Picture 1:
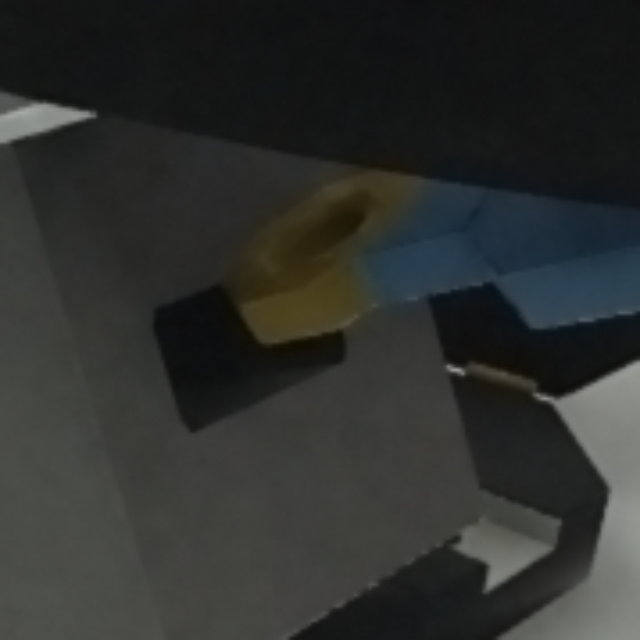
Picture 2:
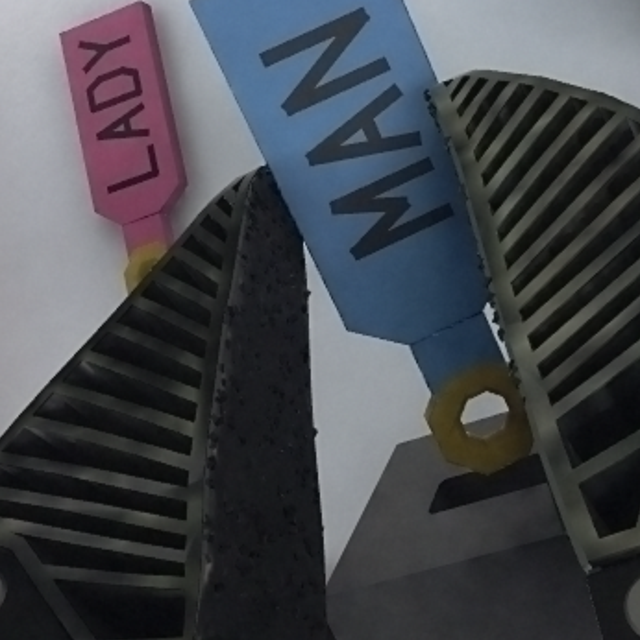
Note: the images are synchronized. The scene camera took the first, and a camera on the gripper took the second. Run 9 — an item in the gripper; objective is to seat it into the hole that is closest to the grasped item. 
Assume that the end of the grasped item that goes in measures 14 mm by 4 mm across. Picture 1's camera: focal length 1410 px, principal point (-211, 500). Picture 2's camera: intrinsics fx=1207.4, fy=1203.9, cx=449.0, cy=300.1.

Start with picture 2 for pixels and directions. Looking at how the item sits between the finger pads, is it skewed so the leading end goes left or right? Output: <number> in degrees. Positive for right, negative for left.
0

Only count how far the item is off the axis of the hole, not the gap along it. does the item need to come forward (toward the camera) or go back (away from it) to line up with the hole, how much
back, 6 mm

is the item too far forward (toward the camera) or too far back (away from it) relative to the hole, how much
too far forward, 6 mm

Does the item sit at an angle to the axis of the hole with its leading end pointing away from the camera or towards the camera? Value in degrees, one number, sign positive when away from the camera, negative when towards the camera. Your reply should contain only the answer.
1

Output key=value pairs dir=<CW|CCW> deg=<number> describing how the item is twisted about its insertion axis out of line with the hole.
dir=CCW deg=23

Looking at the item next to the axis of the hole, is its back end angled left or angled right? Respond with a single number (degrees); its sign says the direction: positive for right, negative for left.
-1

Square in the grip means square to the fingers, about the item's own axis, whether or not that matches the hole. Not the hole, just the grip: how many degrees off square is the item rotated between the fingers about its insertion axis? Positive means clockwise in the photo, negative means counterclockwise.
-16°
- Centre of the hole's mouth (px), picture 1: (254, 336)
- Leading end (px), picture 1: (251, 275)
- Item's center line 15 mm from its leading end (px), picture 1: (437, 226)
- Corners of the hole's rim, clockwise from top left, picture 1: (148, 312), (317, 244), (350, 358), (185, 436)
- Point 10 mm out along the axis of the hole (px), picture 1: (365, 315)
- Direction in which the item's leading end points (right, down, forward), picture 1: [-0.49, 0.07, 0.87]
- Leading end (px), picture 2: (505, 460)
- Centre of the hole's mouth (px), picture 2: (499, 479)
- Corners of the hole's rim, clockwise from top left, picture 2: (440, 480), (571, 443), (564, 477), (426, 515)
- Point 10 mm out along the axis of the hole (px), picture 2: (471, 414)
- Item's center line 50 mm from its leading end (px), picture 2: (341, 99)
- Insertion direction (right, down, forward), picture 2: [0.38, 0.89, 0.26]
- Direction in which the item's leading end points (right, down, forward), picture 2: [0.39, 0.88, 0.28]
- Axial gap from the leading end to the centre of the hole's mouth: 5 mm
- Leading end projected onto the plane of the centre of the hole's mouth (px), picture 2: (519, 490)
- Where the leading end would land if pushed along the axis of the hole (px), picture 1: (204, 287)
